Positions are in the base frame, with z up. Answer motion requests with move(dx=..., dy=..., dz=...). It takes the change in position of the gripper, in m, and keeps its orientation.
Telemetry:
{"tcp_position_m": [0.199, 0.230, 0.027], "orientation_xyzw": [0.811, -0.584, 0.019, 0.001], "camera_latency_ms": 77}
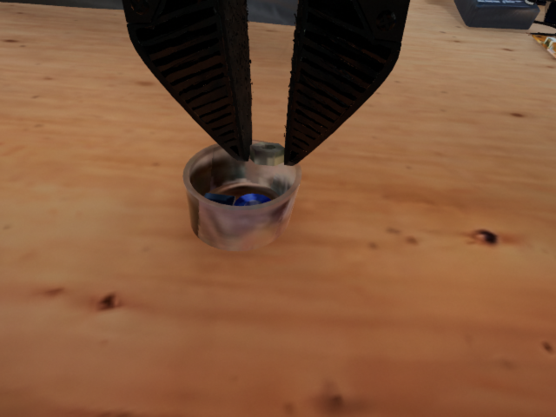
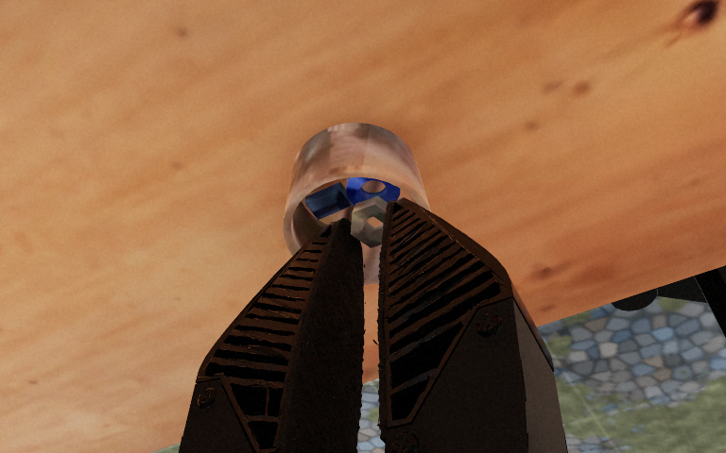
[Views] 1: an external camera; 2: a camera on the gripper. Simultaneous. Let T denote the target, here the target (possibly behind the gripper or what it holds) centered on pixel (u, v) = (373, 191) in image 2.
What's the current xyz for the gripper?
[0.199, 0.230, 0.027]

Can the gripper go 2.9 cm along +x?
move(dx=0.029, dy=0.000, dz=0.000)

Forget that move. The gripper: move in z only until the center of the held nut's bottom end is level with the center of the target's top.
move(dx=0.000, dy=0.000, dz=-0.019)
